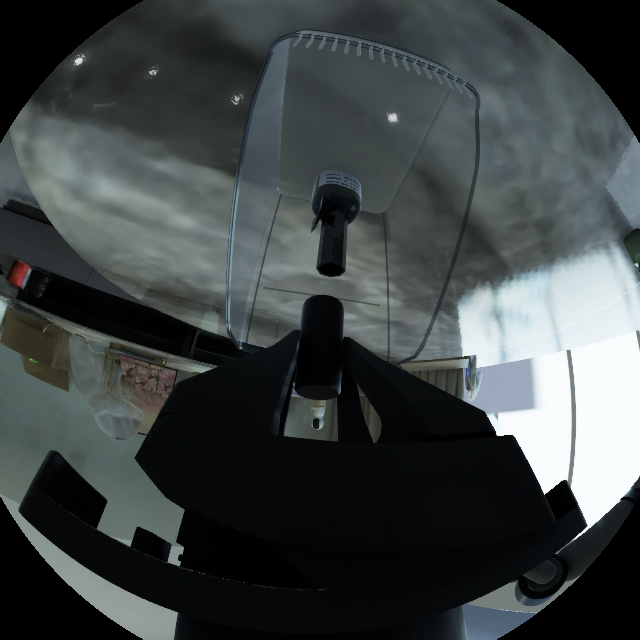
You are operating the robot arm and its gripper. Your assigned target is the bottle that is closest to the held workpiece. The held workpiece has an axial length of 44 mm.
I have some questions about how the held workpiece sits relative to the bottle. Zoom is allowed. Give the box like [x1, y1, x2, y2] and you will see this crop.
[210, 180, 440, 410]
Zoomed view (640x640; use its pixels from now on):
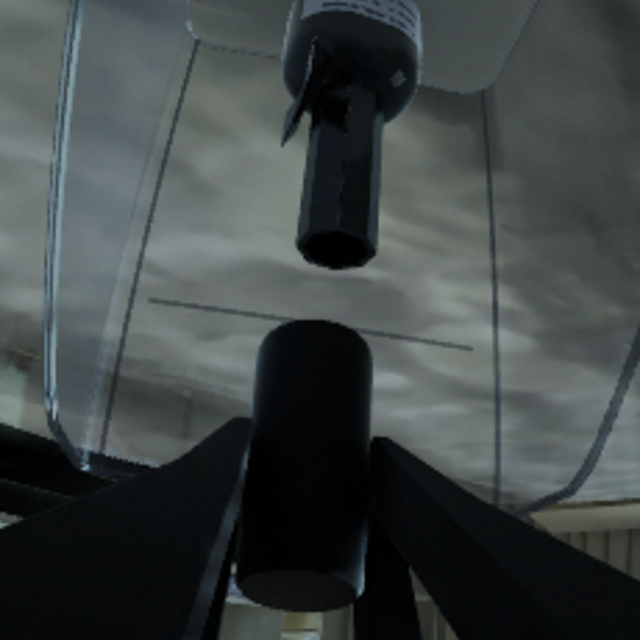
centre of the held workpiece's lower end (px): (314,358)
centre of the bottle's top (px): (336,249)
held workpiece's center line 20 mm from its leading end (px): (308,453)
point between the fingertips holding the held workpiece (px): (305,459)
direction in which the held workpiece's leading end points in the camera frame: [0.06, -0.79, 0.61]
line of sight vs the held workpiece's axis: 50 degrees
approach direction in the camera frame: [0.09, -0.93, 0.36]
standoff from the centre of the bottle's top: 24.6 mm
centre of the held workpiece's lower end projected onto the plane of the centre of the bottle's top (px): (325,242)
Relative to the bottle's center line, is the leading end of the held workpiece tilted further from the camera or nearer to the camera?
further
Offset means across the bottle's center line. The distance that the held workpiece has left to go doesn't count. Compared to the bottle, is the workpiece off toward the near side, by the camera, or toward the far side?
Toward the near side, 2.5 mm.
